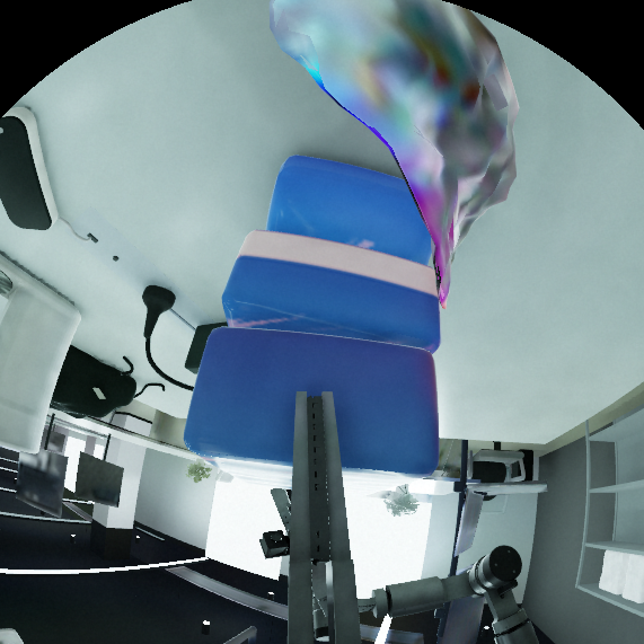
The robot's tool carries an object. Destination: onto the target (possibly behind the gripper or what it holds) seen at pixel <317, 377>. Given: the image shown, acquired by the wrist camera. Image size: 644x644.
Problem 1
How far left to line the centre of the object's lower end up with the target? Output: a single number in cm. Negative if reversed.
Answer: 0.06
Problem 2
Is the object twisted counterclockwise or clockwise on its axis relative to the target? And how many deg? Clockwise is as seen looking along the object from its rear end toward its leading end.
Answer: 4° counterclockwise
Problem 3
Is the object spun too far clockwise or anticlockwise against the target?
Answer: anticlockwise
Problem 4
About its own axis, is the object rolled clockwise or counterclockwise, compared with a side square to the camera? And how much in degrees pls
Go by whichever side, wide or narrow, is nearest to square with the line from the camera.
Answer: 0°
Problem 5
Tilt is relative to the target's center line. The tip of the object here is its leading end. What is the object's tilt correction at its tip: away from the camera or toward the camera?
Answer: The tip needs 4° toward the camera.
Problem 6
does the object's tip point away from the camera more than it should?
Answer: yes
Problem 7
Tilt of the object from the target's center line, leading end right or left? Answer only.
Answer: left
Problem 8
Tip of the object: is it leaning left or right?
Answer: Left.
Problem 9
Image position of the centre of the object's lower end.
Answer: (316, 392)
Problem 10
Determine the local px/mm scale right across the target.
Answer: 1.6
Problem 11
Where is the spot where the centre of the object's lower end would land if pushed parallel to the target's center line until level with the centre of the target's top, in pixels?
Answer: (318, 377)
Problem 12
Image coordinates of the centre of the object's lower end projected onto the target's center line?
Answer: (315, 393)
